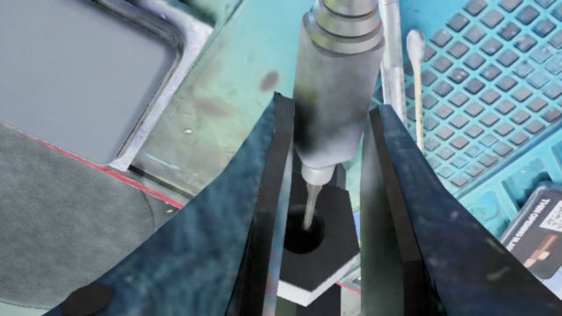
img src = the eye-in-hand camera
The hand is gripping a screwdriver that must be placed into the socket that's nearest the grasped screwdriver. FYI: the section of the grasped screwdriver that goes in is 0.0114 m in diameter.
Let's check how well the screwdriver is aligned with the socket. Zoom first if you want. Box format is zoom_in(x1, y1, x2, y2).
zoom_in(240, 140, 390, 290)
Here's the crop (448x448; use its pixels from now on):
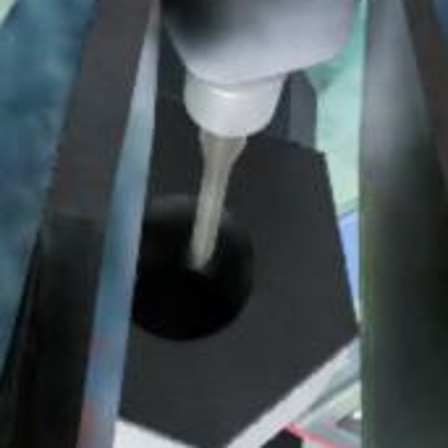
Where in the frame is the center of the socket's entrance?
(181, 266)
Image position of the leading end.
(200, 260)
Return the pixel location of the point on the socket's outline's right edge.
(255, 266)
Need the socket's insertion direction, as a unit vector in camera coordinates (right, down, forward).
[0.01, 0.30, 0.95]
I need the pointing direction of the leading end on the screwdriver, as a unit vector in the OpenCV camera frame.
[-0.06, 0.60, 0.80]
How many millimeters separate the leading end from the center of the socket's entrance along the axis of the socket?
Unclear when looking along the axis: roughly 0 to 14 mm. A side view would settle it.
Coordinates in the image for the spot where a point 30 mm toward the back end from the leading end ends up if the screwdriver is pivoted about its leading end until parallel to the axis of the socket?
(210, 184)
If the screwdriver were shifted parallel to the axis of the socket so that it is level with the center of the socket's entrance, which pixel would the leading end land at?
(198, 275)
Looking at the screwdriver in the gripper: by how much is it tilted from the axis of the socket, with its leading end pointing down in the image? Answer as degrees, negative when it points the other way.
19
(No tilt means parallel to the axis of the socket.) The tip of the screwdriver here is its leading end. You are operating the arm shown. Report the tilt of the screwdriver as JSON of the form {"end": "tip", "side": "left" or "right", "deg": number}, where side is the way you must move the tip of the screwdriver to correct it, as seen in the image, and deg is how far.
{"end": "tip", "side": "right", "deg": 4}
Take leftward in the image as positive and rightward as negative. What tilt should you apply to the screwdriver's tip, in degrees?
-4°
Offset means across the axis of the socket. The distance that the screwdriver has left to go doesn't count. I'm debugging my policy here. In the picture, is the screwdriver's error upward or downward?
Downward
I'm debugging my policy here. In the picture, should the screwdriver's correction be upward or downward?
Upward
